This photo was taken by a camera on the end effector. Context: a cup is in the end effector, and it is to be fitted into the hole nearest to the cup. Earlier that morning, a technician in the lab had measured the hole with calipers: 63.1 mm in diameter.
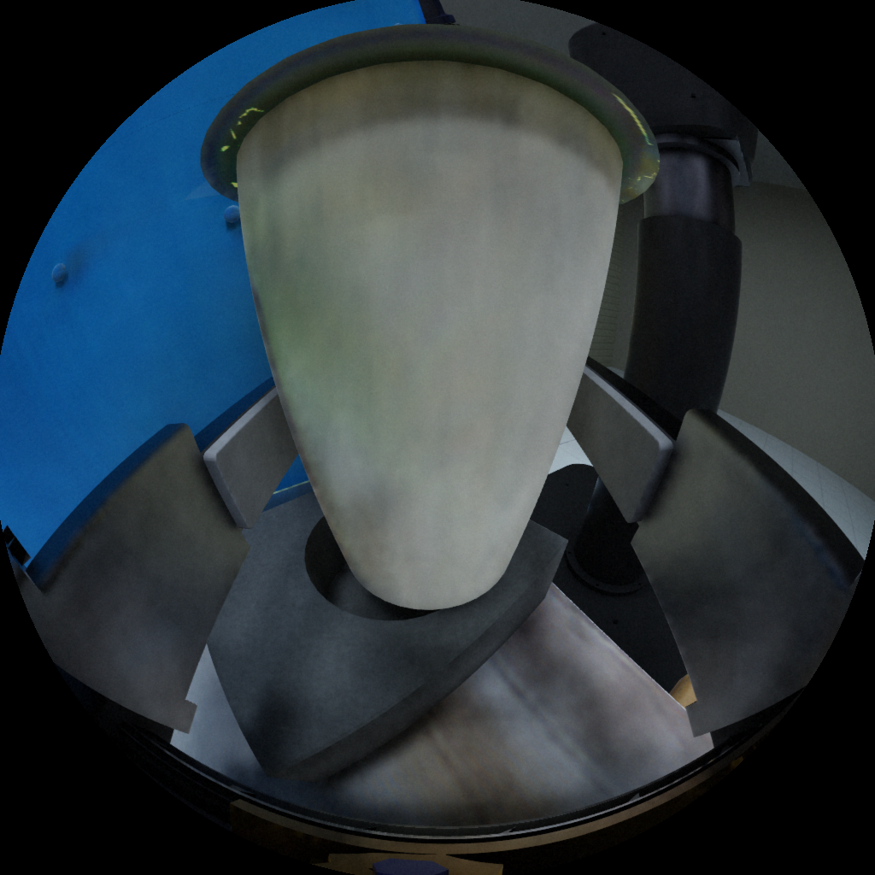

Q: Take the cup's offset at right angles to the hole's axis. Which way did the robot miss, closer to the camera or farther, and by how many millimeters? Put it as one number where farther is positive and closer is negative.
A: -4 mm
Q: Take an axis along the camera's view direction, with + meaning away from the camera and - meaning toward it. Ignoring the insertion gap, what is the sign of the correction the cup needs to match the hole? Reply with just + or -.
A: +
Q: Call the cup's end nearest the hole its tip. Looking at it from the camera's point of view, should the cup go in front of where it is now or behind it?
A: behind
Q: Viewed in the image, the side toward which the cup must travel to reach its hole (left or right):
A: Left
